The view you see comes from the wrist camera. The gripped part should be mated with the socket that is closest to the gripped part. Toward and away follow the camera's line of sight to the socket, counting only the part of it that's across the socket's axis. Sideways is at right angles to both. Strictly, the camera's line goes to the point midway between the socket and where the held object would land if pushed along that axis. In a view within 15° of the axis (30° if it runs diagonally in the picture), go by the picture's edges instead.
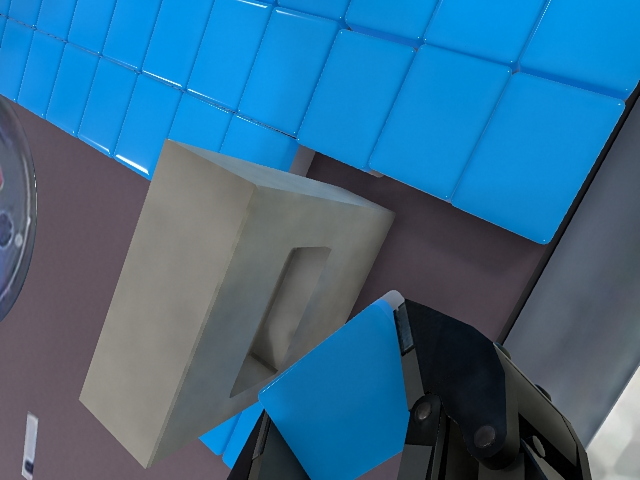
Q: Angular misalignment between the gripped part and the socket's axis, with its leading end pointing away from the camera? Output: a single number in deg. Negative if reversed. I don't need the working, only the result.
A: -15
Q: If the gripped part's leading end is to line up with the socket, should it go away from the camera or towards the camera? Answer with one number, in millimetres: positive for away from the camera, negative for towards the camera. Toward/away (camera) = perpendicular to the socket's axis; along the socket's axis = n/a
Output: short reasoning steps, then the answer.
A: Leading end at (326, 339), socket at (283, 318)
Gap along the axis ≈ 15.2 mm
Pushed straight in, it lands at (290, 315)
Its miss has a component of 4.4 px away from the camera
Scale that way ≈ 1.13 px/mm
Offset = 4.4 / 1.13 = 3.9 mm
=> -3.9
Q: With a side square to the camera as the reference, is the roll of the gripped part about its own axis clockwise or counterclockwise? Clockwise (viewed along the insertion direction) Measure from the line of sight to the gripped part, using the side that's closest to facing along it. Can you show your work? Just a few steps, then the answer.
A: Across its leading end, its midline runs from (274, 379) to (385, 293)
Square to the camera, that would run from (262, 388) to (387, 292)
So it's rolled about 27° counterclockwise
=> counterclockwise
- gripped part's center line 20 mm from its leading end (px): (364, 392)
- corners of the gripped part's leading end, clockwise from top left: (253, 395), (373, 301), (395, 287), (292, 367)
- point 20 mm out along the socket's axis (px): (332, 351)
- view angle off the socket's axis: 67°
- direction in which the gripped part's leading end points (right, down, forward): [-0.60, -0.78, 0.21]
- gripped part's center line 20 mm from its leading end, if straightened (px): (379, 374)
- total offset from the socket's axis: 4.5 mm
